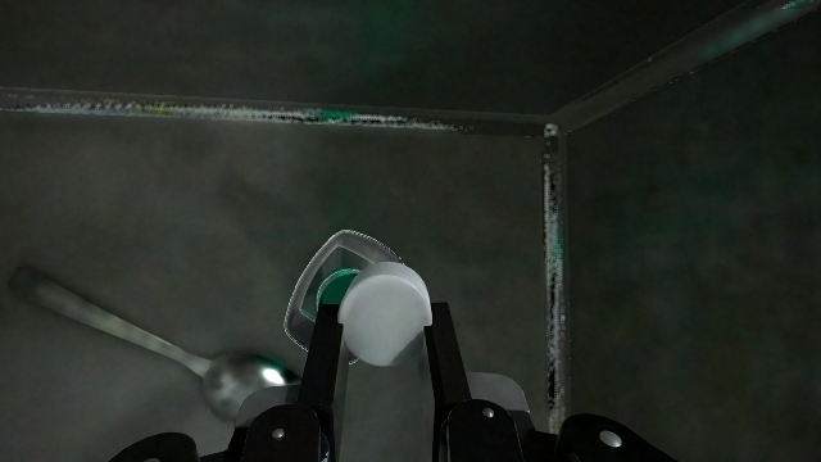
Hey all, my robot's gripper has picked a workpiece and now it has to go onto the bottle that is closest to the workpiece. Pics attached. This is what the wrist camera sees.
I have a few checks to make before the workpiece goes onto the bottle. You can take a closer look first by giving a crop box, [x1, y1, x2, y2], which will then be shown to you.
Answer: [240, 190, 490, 440]
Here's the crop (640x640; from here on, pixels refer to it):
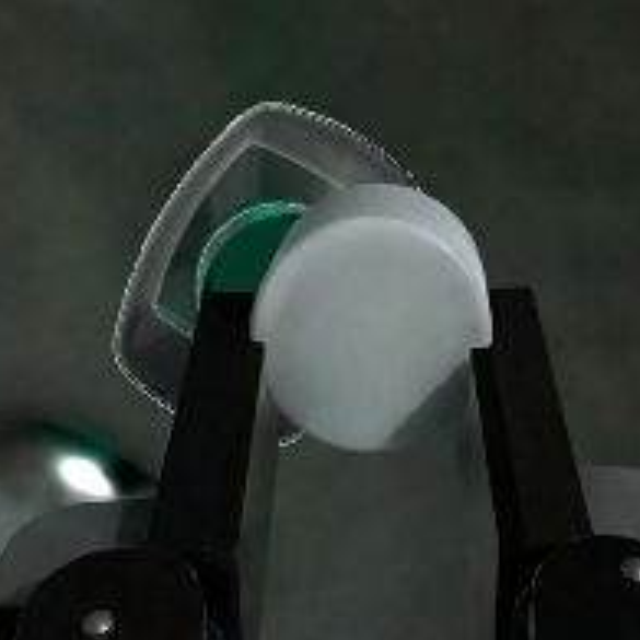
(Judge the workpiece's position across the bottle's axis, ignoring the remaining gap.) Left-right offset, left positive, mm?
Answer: -9.0 mm
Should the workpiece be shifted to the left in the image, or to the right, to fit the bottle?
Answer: It should be shifted to the left.
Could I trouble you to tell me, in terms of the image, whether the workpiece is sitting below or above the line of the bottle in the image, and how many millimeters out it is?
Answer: Above, 2.1 mm
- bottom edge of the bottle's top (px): [291, 394]
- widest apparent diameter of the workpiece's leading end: 213 px
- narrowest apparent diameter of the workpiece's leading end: 207 px
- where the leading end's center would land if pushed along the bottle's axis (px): [371, 282]
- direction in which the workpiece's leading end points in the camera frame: [-0.01, -0.11, 0.99]
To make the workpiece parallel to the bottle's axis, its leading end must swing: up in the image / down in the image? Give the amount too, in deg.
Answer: down, 8 deg
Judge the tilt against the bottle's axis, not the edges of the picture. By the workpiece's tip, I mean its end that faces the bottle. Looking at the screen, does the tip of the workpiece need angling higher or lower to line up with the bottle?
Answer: Lower
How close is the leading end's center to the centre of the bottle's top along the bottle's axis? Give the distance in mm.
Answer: Can't tell exactly from nearly end-on: about 0 to 10 mm. A side view would help.
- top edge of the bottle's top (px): [292, 212]
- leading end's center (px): [378, 288]
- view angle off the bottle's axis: 9 deg
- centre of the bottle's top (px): [291, 303]
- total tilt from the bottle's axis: 14 deg
